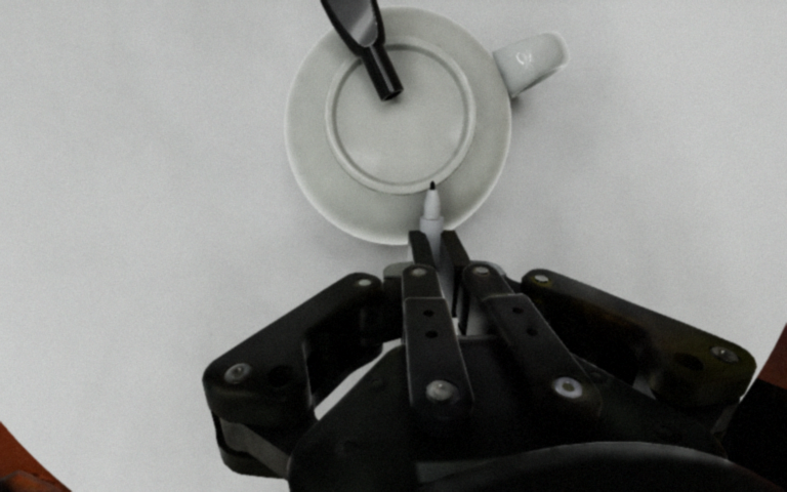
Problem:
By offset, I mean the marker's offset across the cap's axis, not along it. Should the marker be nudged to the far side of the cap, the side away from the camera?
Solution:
No
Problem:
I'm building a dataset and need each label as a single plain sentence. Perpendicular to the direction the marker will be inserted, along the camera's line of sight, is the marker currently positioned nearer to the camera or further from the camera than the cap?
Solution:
It is positioned further from the camera.
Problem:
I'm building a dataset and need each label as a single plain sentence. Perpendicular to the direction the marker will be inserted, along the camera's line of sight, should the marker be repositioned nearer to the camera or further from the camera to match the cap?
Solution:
It should be repositioned nearer to the camera.
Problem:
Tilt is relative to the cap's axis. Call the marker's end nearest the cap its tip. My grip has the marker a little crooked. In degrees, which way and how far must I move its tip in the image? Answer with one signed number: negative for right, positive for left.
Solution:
26°
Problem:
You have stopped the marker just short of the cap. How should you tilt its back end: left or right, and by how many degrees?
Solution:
Right, 26°
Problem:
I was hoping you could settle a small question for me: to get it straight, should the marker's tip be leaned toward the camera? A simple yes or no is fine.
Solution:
No
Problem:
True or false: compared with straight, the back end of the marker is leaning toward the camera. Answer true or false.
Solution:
false
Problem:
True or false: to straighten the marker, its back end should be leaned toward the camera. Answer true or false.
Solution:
true
